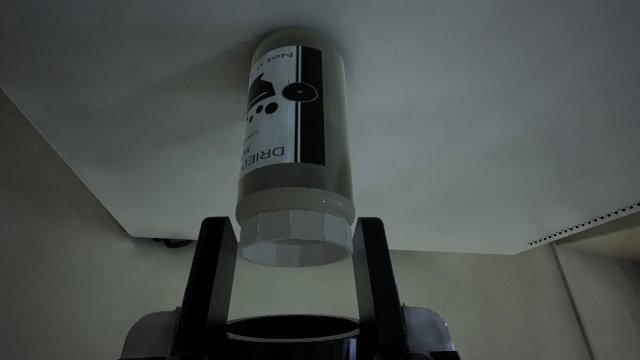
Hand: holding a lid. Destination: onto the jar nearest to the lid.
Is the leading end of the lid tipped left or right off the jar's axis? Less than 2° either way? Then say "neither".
neither
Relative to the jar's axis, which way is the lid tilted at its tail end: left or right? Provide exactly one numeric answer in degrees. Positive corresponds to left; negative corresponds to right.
0
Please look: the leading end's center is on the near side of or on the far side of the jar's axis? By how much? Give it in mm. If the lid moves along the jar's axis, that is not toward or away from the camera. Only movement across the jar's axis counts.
8.6 mm to the near side
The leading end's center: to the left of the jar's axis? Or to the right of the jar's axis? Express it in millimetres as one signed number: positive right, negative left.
-0.4
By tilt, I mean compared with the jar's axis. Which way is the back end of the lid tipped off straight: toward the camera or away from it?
The back end is tipped away from the camera.
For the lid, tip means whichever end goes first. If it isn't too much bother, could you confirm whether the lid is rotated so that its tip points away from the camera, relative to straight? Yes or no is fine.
No
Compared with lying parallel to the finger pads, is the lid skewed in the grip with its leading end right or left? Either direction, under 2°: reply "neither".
neither
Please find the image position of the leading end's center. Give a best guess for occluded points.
[293, 324]
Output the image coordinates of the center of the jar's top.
[295, 255]
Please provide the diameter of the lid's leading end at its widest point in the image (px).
163
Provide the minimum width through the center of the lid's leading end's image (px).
29
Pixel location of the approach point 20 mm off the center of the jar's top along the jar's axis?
[294, 319]
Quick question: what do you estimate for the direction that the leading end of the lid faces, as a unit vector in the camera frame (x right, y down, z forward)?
[0.00, -0.96, 0.26]
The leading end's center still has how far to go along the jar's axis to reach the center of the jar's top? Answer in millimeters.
22.0 mm
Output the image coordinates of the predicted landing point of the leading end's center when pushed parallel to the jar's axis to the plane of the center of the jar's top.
[294, 247]
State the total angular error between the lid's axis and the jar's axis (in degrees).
12
